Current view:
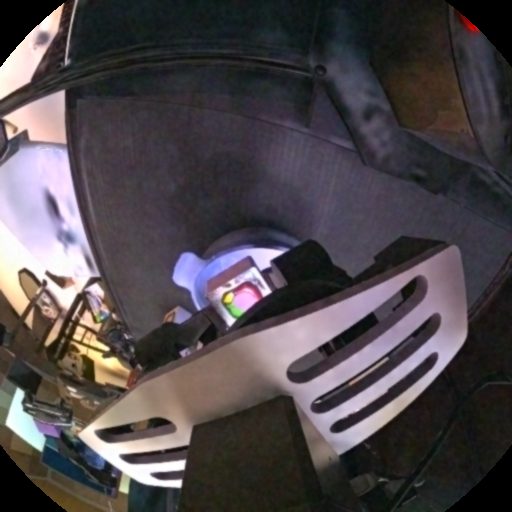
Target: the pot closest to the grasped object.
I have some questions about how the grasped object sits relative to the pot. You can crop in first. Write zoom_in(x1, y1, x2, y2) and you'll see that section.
zoom_in(130, 130, 410, 410)
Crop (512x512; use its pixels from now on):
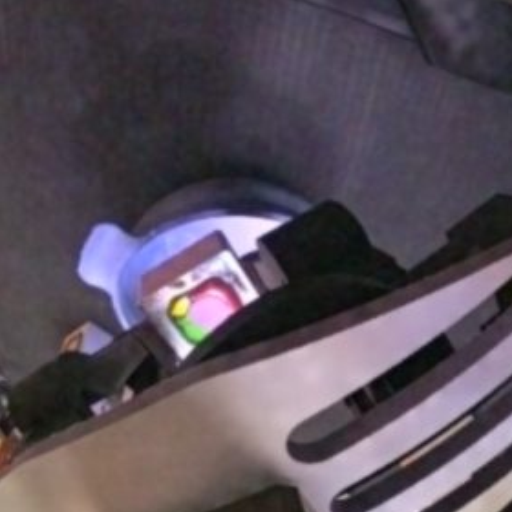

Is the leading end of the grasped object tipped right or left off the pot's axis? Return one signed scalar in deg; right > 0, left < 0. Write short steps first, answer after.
Leading end at (201, 286)
20 mm back along its center line: (207, 311)
If it were straight, that would be at (199, 323)
The difference has a component of 7.7 px right
At about 2.65 px/mm, that's 7.7 / 2.65 = 2.9 mm
Its rear end leans asin(2.9 / 20) = 8° that way, so its leading end points left
Answer: -8

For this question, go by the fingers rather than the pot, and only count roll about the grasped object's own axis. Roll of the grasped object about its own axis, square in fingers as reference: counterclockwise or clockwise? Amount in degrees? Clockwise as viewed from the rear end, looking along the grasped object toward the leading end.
Counterclockwise, 1 degree

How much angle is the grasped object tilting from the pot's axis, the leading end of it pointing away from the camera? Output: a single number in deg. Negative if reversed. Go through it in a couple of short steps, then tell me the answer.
Leading end at (201, 286)
20 mm back along its center line: (207, 311)
If it were straight, that would be at (199, 323)
The difference has a component of 10.4 px towards the camera
At about 1.68 px/mm, that's 10.4 / 1.68 = 6.2 mm
Its rear end leans asin(6.2 / 20) = 18° that way, so its leading end points away from the camera
Answer: +18

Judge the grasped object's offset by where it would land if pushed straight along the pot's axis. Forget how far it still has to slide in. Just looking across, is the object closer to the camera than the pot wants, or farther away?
closer

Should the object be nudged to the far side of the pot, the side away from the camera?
Yes

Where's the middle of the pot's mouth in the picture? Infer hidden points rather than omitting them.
(234, 310)

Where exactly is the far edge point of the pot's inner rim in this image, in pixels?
(230, 372)

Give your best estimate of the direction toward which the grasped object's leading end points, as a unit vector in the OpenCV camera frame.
[-0.16, -0.34, 0.93]

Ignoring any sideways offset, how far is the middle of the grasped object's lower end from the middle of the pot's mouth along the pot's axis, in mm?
11.1 mm

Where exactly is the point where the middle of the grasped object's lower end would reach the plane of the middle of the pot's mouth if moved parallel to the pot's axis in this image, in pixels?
(203, 268)
